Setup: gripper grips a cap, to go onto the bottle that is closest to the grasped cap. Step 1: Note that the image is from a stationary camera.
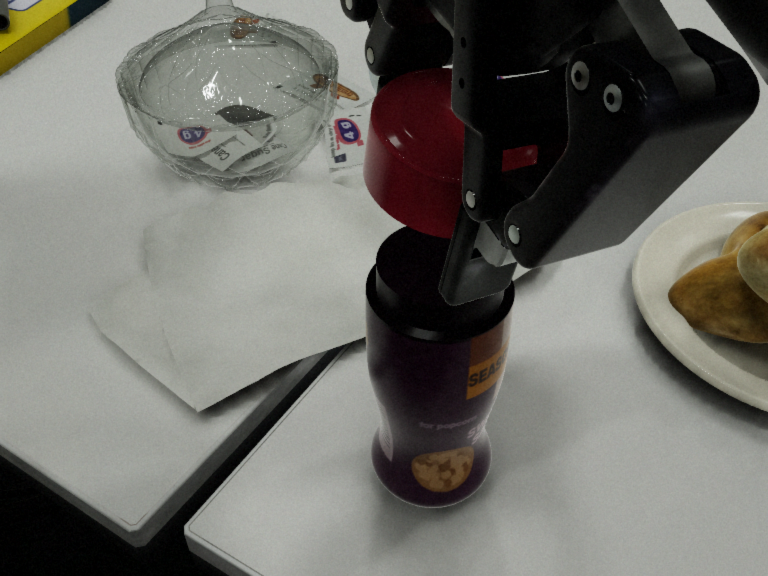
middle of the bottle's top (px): (441, 260)
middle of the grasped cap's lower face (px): (446, 178)
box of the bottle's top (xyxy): [377, 220, 507, 305]
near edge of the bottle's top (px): (438, 306)
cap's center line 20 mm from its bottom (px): (460, 124)
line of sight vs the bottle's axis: 49.2°
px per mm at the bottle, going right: 3.1
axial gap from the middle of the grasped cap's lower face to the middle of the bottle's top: 32 mm
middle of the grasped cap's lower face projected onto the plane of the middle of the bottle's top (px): (442, 261)
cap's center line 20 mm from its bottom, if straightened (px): (450, 118)
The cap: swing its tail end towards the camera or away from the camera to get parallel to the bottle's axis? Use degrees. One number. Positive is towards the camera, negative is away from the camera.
-6.3
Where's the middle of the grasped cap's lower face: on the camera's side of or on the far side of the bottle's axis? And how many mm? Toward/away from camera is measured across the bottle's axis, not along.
0 mm
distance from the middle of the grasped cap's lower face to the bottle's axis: 0 mm
